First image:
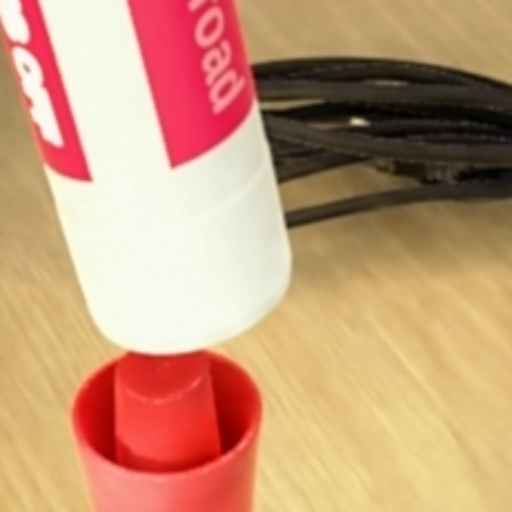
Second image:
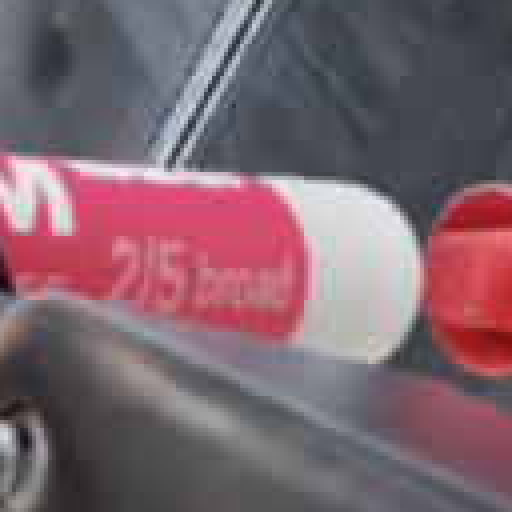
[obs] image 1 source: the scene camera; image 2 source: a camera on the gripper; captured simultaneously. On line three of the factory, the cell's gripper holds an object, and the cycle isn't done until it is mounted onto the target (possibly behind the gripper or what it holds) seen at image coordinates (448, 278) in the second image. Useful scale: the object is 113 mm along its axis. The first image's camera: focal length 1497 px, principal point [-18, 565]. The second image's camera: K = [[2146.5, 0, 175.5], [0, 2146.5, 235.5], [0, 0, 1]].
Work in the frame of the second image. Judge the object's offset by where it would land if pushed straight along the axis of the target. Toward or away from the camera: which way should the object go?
Toward the camera
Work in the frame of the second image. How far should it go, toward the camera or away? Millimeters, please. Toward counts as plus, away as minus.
+3 mm
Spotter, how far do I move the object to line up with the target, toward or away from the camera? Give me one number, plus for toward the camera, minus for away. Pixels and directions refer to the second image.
+3 mm
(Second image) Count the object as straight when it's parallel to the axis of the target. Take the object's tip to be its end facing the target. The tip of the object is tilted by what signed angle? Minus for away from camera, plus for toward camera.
-11°
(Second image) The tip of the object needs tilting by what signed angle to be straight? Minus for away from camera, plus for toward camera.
+11°
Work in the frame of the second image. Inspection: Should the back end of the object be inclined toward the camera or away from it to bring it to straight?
The back end should be inclined 11° away from the camera.
